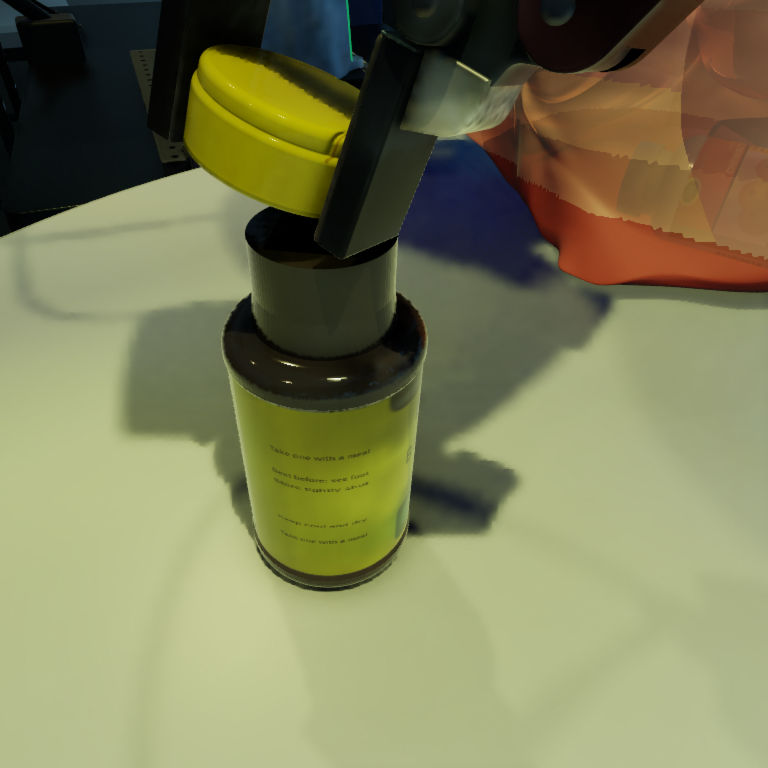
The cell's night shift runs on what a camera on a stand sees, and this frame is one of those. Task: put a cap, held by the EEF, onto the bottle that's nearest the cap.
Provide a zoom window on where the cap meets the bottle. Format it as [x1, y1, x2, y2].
[150, 0, 530, 380]
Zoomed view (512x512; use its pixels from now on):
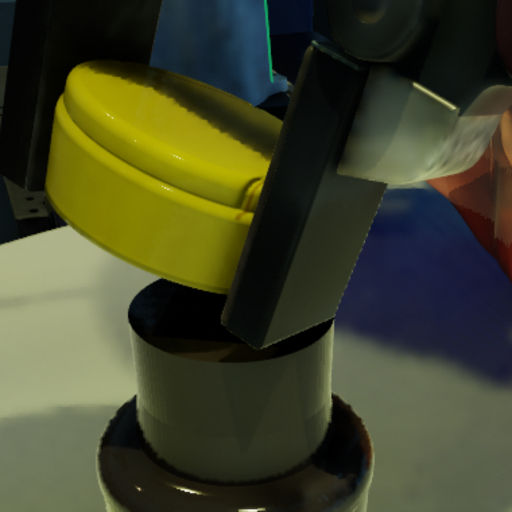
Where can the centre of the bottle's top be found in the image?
(232, 308)
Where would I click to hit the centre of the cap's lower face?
(180, 224)
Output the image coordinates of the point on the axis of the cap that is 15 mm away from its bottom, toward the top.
(209, 127)
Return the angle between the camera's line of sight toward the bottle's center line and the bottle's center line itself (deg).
63.1°
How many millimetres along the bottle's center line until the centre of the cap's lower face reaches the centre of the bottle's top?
12 mm
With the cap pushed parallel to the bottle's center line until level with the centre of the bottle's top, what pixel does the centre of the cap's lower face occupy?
(186, 298)
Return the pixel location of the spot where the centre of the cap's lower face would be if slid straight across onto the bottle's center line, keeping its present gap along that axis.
(228, 233)
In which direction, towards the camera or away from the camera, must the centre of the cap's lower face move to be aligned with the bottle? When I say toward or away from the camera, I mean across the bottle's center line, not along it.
towards
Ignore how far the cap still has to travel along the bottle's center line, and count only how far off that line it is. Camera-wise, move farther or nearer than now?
Nearer
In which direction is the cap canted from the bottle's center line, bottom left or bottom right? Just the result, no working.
left
